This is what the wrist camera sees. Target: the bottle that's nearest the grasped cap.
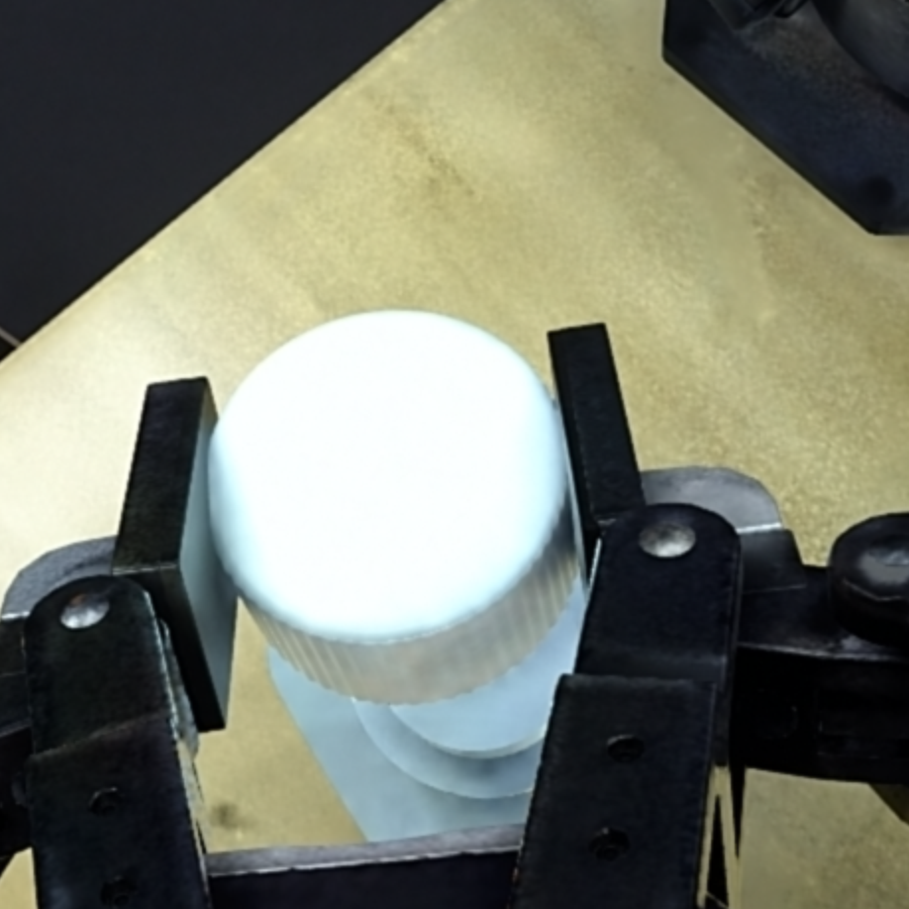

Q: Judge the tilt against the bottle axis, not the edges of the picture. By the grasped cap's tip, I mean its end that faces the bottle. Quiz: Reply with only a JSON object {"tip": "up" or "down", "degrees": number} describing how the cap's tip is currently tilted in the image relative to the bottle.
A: {"tip": "down", "degrees": 11}

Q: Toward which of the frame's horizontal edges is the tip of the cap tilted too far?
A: Toward the bottom edge

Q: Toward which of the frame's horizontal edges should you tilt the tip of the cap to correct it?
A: Toward the top edge

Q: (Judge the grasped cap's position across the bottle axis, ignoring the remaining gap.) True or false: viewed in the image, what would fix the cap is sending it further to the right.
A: True

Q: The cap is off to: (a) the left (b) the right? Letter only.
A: a

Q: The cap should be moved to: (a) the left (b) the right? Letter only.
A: b

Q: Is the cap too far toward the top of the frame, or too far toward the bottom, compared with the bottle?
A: Too far toward the top
